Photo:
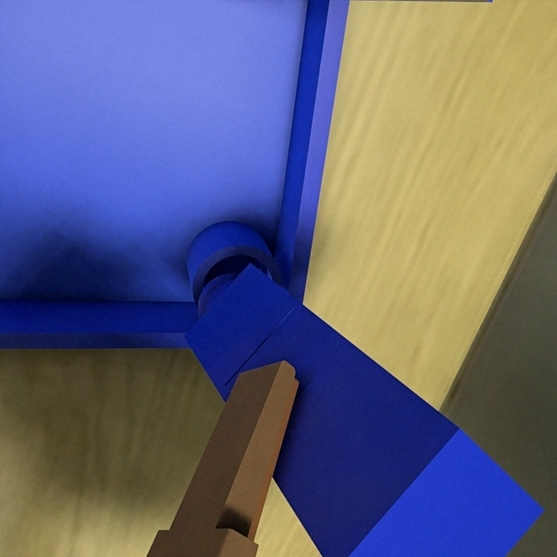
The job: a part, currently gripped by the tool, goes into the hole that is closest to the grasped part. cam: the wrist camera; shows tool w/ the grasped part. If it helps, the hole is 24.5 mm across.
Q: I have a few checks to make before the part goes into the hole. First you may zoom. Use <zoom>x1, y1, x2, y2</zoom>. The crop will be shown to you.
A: <zoom>70, 180, 370, 480</zoom>
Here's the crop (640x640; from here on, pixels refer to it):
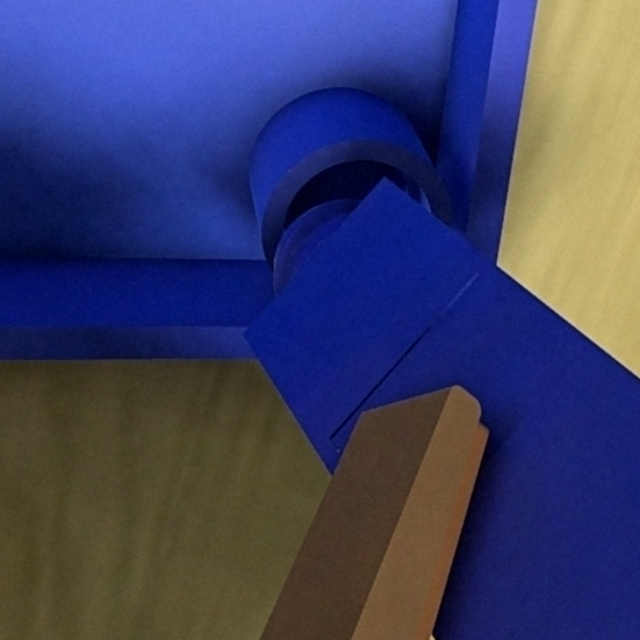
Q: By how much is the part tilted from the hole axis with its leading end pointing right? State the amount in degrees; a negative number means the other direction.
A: -11
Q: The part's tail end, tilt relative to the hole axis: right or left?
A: right
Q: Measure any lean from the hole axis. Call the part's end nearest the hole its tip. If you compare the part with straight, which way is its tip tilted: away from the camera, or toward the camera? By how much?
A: Away from the camera, 4 degrees
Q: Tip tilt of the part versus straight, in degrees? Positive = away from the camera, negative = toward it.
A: +4°
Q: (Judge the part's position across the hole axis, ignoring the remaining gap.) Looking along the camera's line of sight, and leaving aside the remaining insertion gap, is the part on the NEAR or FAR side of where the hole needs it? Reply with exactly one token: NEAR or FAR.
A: FAR
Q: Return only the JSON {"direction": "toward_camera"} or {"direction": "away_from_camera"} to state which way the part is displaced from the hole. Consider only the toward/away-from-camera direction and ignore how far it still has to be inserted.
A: {"direction": "away_from_camera"}
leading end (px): (334, 260)
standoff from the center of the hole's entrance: 4.0 mm
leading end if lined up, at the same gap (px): (362, 240)
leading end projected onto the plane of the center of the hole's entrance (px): (331, 249)
